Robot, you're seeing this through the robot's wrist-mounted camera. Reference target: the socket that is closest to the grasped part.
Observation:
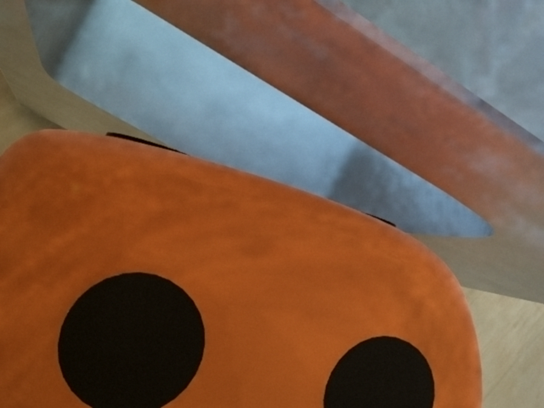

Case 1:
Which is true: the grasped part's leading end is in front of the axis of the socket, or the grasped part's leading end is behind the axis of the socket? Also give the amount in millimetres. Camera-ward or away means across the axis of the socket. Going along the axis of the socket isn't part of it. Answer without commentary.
5.8 mm in front

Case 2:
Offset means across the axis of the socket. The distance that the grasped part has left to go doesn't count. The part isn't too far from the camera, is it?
No, it isn't.
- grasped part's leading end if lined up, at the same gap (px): [211, 175]

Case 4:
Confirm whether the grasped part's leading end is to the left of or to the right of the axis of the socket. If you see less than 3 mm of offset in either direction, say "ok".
right

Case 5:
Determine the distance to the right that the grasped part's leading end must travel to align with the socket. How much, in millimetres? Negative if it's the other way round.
-5.5
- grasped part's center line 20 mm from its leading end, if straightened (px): [191, 277]
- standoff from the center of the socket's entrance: 8.1 mm
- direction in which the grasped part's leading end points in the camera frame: [0.28, -0.96, 0.07]
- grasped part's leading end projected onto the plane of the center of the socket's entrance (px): [256, 147]
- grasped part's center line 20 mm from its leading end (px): [207, 283]

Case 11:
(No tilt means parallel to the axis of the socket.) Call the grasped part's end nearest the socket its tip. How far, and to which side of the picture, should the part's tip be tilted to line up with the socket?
10° to the right

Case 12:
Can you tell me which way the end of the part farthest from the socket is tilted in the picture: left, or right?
Right

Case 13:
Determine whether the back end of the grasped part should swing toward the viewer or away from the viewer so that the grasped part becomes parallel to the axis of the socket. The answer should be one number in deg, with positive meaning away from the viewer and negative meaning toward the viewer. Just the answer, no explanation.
-4

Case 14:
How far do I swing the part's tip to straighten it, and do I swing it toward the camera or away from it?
4°, away from the camera
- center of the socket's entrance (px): [228, 140]
